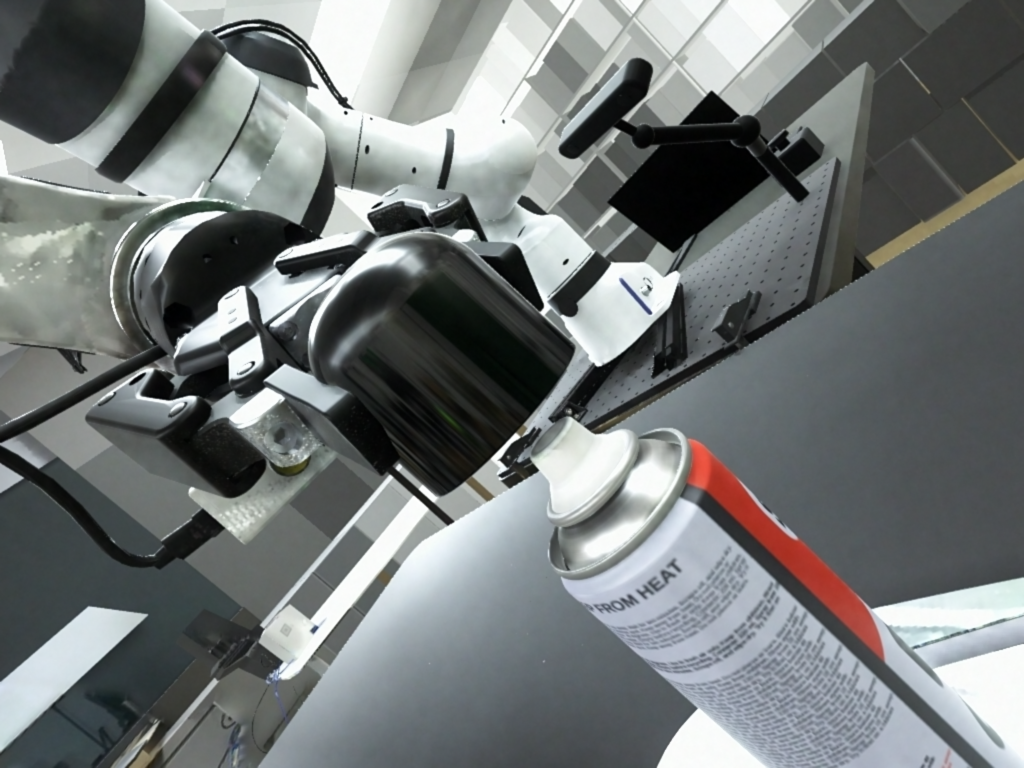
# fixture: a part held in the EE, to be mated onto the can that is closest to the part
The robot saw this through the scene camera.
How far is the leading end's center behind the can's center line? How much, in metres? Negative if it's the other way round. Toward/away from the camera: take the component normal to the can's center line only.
0.002
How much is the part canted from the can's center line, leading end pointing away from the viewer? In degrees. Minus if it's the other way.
0
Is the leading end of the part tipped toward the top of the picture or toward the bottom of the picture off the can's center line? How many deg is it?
0°
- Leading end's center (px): (504, 418)
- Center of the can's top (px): (548, 436)
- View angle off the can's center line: 77°
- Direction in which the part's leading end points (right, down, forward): [0.73, 0.68, 0.11]
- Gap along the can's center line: 0.012 m
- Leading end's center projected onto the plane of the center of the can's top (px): (536, 447)
